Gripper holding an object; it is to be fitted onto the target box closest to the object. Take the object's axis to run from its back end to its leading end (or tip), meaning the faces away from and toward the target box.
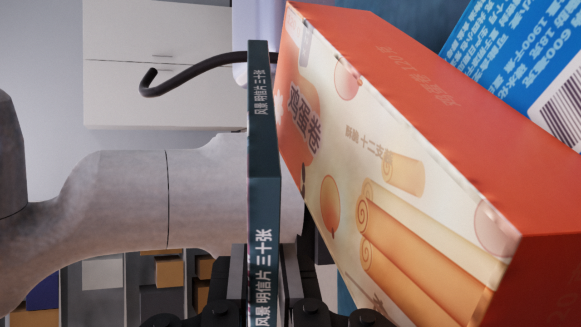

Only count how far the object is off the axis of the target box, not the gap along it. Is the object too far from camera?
Yes
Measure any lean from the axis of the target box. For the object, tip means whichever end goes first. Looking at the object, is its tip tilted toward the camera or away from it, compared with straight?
toward
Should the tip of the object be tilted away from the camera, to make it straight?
Yes
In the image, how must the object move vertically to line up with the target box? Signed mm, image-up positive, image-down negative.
+9.8 mm
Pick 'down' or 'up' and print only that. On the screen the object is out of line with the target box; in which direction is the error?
down
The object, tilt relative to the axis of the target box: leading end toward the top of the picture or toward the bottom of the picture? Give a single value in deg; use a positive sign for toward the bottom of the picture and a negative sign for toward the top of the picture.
+0.3
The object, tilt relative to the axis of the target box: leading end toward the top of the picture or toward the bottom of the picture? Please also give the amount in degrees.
Down, 0.3°
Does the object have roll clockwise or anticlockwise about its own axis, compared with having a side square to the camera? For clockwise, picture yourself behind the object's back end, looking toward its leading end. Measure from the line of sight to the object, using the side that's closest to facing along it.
Clockwise
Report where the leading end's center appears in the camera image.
(271, 177)
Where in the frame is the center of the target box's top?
(334, 157)
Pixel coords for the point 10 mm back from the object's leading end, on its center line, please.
(251, 177)
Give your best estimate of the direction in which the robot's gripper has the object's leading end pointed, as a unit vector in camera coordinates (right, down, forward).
[1.00, -0.01, 0.08]
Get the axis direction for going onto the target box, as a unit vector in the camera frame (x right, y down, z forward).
[0.95, -0.01, 0.31]
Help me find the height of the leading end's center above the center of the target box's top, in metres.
0.0226 m
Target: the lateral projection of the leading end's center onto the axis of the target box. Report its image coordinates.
(288, 157)
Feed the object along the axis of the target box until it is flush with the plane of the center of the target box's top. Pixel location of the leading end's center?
(312, 177)
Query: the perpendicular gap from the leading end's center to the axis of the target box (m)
0.0311 m
